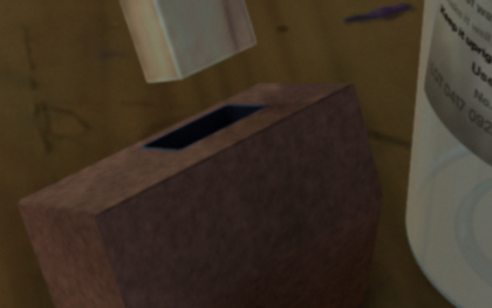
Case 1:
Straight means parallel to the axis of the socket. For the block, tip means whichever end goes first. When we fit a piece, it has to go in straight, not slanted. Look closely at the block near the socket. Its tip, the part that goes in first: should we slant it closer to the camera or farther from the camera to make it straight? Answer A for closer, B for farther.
B

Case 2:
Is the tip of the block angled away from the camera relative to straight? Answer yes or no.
no

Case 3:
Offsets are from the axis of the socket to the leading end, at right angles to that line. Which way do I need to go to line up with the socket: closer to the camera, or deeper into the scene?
Closer to the camera.

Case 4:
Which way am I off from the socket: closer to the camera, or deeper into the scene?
Deeper into the scene.

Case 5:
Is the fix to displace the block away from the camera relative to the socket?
No

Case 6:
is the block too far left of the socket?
no

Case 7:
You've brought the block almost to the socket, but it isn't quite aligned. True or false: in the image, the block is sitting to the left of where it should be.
False
